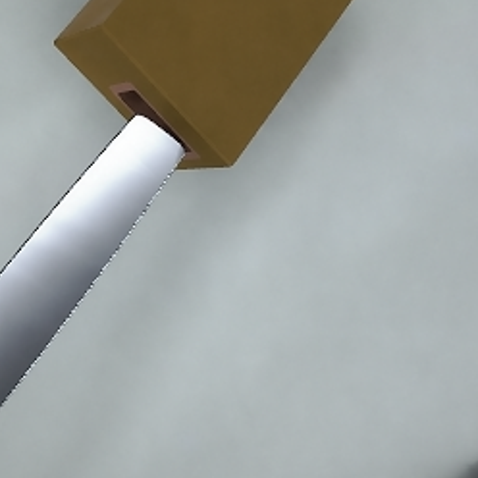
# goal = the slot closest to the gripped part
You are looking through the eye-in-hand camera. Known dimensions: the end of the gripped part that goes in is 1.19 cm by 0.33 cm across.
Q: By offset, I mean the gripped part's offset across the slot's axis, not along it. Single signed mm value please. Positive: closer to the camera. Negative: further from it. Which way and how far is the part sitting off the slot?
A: 10.2

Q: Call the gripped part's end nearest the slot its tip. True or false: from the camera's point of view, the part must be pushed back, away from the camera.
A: True

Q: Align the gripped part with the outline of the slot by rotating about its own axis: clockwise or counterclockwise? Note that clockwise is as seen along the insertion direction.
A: Clockwise

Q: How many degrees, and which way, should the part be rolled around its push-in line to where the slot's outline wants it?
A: 23° clockwise.

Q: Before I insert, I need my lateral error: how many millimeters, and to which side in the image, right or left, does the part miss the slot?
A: 1.9 mm, right

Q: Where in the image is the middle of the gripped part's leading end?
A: (160, 133)

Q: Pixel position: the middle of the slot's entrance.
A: (154, 122)

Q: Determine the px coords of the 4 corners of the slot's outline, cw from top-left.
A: (115, 93), (134, 89), (192, 151), (172, 153)

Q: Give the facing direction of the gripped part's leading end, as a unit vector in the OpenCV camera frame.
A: [0.56, -0.74, 0.37]

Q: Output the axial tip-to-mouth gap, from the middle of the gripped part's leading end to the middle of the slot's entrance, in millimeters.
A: 5.2

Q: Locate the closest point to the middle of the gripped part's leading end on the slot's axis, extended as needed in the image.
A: (136, 145)

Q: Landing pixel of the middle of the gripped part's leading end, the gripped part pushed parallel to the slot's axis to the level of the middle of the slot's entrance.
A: (178, 109)

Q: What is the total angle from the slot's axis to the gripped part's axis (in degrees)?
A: 1
